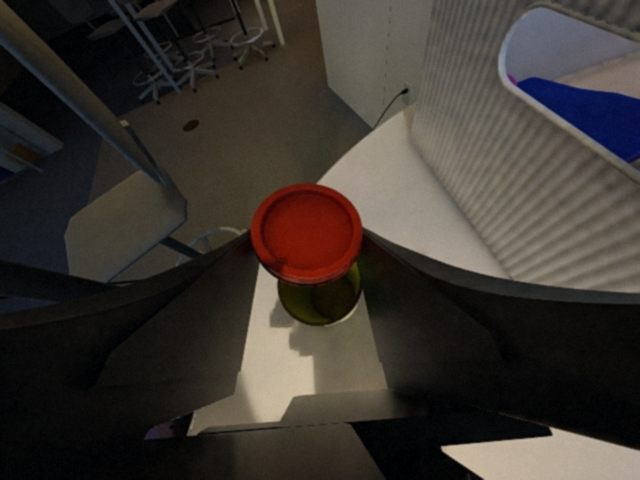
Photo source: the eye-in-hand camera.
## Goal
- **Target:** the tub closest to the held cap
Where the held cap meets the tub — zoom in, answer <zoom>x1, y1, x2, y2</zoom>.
<zoom>220, 200, 440, 420</zoom>
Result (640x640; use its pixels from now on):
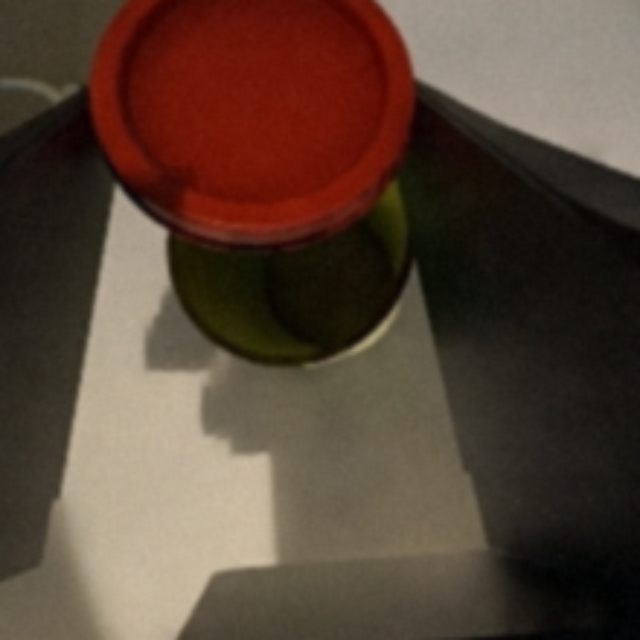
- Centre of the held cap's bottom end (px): (255, 98)
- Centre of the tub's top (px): (286, 228)
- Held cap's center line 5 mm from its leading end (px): (255, 84)
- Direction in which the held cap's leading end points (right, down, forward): [-0.05, 0.47, 0.88]
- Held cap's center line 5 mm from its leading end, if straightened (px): (248, 85)
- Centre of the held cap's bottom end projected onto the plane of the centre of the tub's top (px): (283, 148)

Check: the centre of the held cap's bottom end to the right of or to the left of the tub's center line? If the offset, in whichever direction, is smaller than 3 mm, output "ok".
ok

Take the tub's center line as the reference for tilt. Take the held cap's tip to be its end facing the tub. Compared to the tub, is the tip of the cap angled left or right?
Left.

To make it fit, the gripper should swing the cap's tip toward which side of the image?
Right

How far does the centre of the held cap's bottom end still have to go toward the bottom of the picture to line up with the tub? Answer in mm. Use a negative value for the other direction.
18.2

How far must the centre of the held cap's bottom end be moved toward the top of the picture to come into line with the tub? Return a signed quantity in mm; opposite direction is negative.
-18.2

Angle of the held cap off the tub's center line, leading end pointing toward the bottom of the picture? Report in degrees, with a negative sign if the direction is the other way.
1
